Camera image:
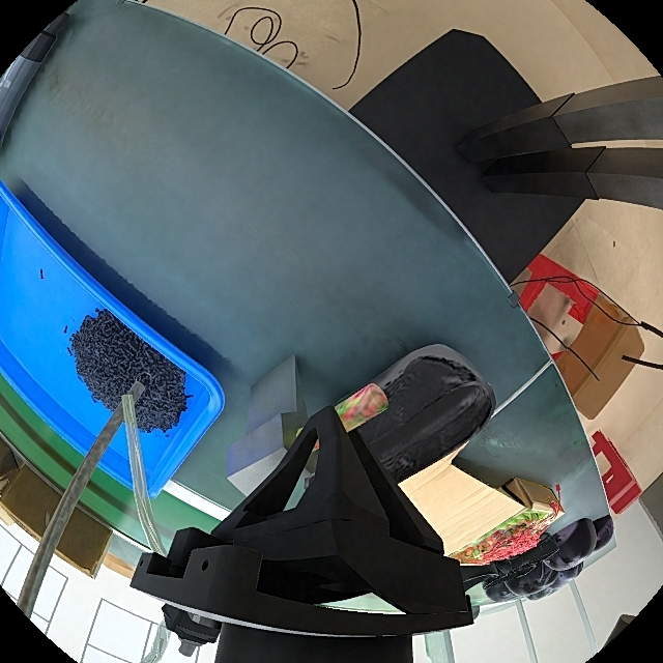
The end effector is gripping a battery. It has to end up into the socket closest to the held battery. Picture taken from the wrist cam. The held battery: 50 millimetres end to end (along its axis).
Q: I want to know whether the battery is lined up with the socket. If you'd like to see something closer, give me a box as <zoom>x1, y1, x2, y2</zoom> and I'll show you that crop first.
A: <zoom>260, 360, 400, 500</zoom>
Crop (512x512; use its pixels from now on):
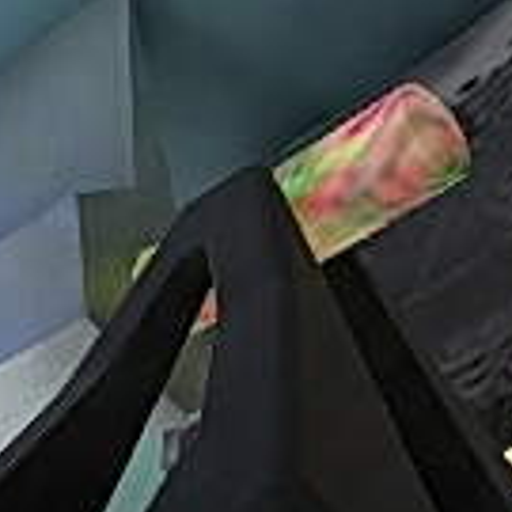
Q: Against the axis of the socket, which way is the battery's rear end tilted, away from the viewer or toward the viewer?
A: toward
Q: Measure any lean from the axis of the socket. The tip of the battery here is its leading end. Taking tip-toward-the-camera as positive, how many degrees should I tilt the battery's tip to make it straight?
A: 4 degrees
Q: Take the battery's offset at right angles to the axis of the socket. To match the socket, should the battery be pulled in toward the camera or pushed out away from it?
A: Pushed out
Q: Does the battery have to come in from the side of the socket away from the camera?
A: No
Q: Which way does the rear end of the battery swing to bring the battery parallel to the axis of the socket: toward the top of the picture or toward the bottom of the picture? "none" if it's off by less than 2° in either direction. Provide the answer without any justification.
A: none
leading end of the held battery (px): [163, 296]
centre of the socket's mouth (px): [170, 293]
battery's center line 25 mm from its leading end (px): [292, 220]
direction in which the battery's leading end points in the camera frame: [-0.73, 0.59, 0.35]
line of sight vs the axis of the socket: 57°
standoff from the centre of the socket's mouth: 2 mm
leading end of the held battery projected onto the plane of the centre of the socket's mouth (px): [155, 300]
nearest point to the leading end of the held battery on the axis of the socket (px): [177, 288]
